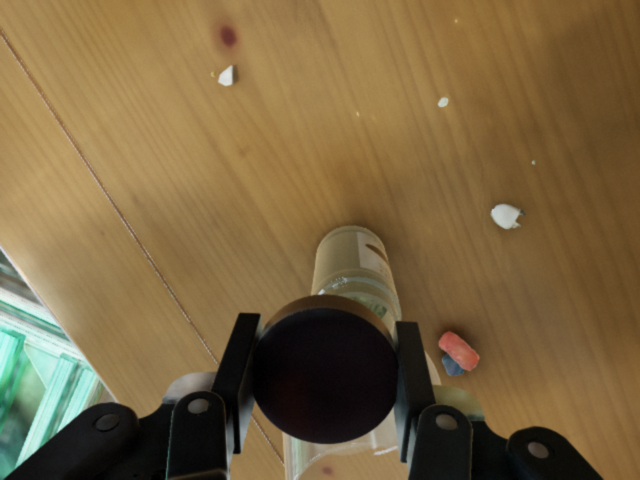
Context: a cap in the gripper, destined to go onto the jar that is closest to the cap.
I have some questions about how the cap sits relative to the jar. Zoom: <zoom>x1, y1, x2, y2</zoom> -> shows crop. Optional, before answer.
<zoom>220, 120, 550, 450</zoom>
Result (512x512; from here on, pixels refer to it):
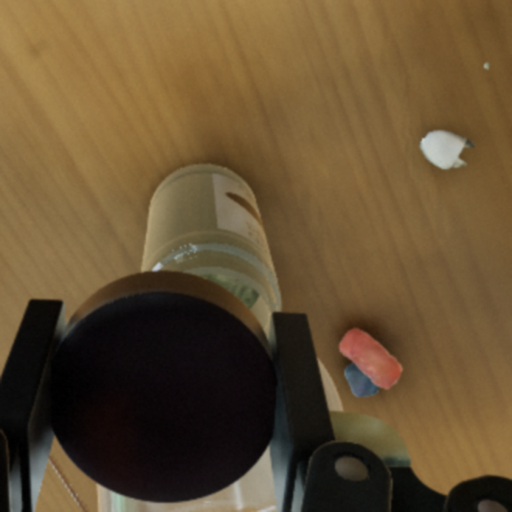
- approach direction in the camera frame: [0.04, -0.33, 0.94]
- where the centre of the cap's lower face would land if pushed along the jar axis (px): (169, 272)
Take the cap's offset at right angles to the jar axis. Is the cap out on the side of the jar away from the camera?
No
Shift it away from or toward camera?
Away
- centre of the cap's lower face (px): (164, 371)
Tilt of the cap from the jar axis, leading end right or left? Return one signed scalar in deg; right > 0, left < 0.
0
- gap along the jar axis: 45.2 mm
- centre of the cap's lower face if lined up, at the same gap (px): (216, 443)
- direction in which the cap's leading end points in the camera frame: [0.05, -0.24, 0.97]
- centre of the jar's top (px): (209, 330)
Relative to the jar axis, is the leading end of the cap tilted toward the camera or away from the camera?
away
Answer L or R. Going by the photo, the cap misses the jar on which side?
L
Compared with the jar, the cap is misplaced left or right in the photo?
Left
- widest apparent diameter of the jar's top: 142 px
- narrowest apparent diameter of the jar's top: 122 px
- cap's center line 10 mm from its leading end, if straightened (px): (162, 402)
